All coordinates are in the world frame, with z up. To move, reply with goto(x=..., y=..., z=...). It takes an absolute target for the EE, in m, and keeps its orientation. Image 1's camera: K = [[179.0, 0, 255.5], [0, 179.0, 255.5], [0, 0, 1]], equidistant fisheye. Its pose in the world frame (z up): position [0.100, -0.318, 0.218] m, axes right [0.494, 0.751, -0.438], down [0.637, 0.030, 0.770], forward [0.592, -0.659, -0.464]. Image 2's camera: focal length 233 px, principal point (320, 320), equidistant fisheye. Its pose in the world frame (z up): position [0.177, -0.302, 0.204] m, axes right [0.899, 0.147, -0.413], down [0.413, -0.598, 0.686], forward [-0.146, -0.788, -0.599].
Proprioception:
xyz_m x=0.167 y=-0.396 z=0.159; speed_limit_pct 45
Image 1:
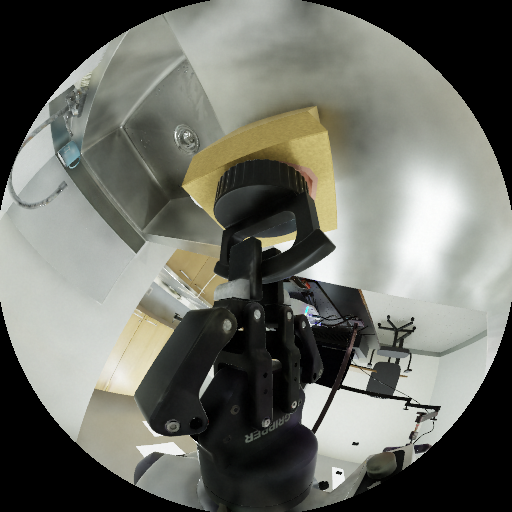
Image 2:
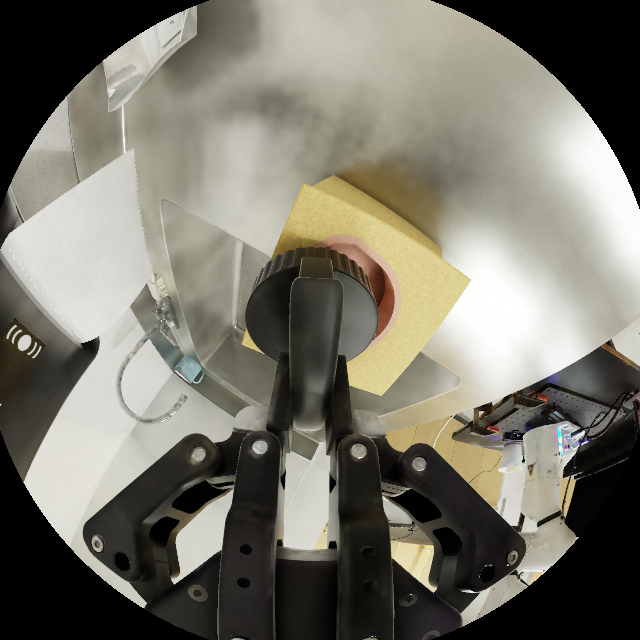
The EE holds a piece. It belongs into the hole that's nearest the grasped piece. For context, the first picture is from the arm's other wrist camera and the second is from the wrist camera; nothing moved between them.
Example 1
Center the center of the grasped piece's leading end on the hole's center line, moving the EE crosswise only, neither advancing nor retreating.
goto(x=0.182, y=-0.398, z=0.155)
